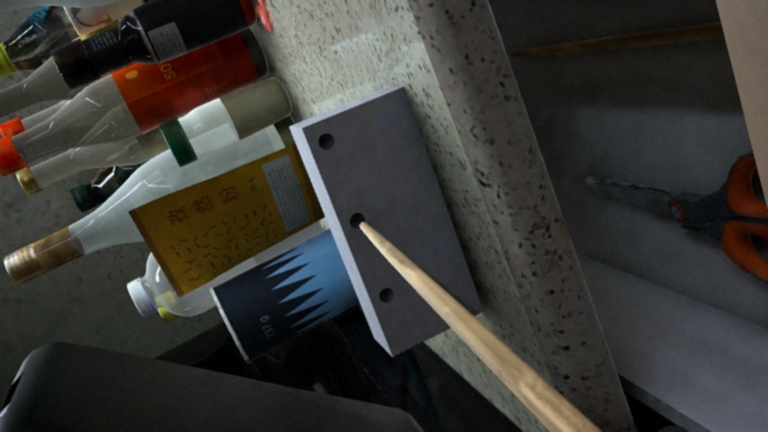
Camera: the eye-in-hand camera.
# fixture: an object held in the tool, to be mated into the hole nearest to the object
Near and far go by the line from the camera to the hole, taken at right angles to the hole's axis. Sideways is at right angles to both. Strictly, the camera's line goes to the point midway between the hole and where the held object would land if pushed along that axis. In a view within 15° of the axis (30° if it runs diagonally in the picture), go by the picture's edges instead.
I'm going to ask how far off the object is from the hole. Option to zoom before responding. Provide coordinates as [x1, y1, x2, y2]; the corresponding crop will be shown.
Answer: [310, 180, 410, 280]
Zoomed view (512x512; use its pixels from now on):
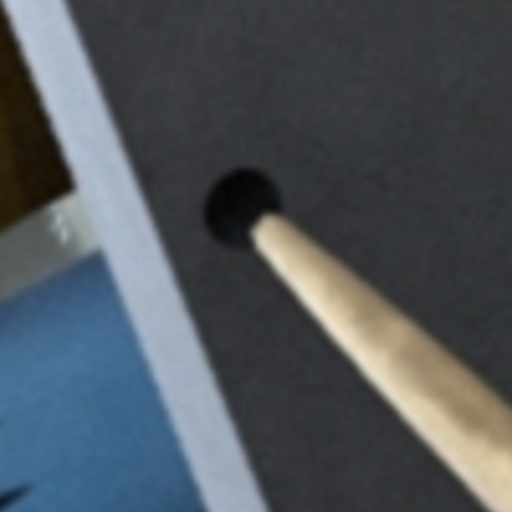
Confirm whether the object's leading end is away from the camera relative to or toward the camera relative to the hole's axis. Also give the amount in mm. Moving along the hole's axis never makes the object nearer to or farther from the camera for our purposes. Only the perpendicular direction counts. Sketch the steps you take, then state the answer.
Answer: Leading end at (267, 229), hole at (243, 209)
Gap along the axis ≈ 15.6 mm
Pushed straight in, it lands at (221, 204)
Its miss has a component of 21.6 px toward the camera
Scale that way ≈ 9.92 px/mm
Offset = 21.6 / 9.92 = 2.2 mm
So: toward, 2.2 mm
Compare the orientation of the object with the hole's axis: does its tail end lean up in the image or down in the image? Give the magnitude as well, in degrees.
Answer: down, 5°
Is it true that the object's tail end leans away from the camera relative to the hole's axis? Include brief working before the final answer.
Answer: If it were straight, the object would be seen about 19° from end-on
It's seen about 18° from end-on
Its tail end leans 19 - 18 = 1° toward the camera, so its leading end points away from the camera
So: no
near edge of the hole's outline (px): (208, 190)
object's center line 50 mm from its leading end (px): (406, 363)
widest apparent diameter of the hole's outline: 82 px
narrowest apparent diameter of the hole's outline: 77 px
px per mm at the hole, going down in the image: 10.4
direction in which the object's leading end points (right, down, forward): [-0.25, -0.20, 0.95]
